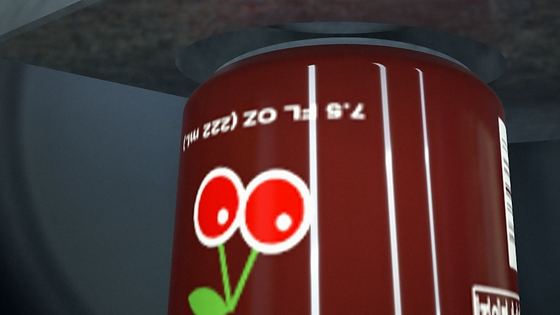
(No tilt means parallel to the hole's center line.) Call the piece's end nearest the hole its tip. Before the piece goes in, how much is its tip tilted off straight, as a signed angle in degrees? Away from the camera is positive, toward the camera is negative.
+10°
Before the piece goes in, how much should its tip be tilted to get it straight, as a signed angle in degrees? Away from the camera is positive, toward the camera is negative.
-10°
